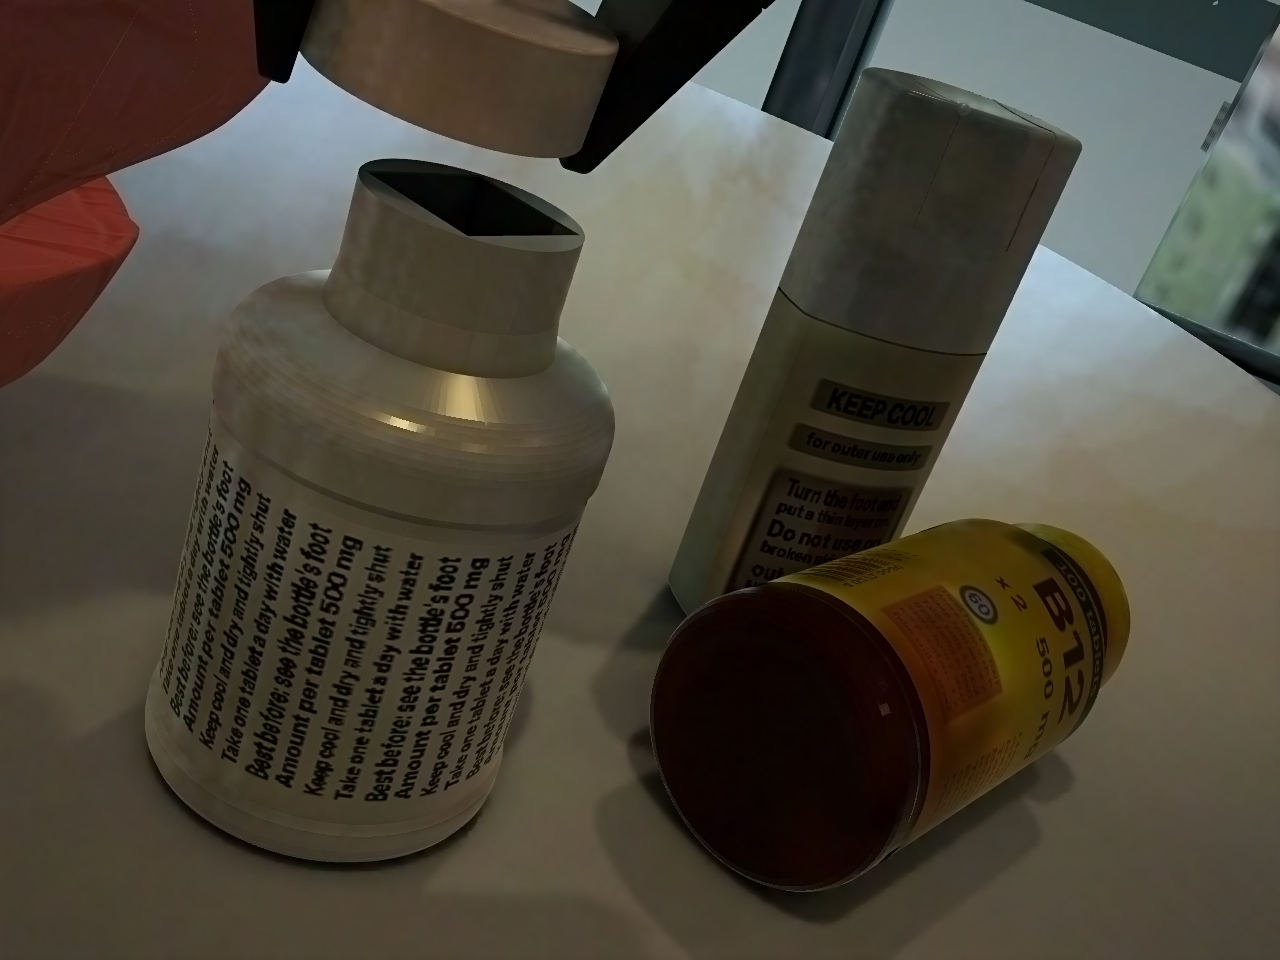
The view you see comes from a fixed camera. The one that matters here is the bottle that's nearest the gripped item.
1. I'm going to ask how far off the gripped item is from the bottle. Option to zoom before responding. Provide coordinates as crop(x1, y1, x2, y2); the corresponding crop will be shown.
crop(200, 0, 760, 560)
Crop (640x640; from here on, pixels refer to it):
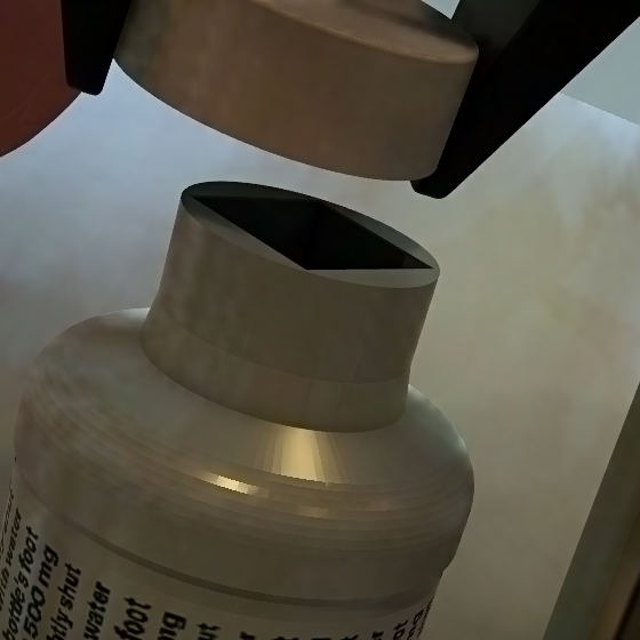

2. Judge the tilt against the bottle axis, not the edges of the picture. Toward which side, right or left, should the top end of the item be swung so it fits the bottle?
left

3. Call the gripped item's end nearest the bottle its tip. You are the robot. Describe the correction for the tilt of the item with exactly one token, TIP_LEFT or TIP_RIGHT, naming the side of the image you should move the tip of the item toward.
TIP_RIGHT

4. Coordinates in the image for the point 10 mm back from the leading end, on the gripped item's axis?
(305,21)

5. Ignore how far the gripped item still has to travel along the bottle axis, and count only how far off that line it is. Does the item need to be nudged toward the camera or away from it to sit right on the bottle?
Toward it

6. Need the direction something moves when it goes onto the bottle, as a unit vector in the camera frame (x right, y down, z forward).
[-0.31, 0.85, 0.42]

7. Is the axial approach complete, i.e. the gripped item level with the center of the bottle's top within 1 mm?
no

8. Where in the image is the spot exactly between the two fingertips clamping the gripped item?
(243,131)

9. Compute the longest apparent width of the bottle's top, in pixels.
271

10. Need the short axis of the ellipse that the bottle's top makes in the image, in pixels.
74

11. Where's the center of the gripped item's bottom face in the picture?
(279,103)

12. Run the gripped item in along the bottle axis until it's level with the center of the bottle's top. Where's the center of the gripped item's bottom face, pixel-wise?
(255,197)

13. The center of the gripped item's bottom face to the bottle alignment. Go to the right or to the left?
right

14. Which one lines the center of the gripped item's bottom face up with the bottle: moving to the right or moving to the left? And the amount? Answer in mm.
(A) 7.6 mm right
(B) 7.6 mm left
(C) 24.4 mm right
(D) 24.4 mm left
A

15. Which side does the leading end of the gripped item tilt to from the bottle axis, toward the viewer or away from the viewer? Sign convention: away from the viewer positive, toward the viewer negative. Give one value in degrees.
3

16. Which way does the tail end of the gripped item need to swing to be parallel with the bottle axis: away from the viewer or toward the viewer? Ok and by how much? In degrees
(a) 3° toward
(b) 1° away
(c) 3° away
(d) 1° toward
c

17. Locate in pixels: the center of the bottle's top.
(313,232)
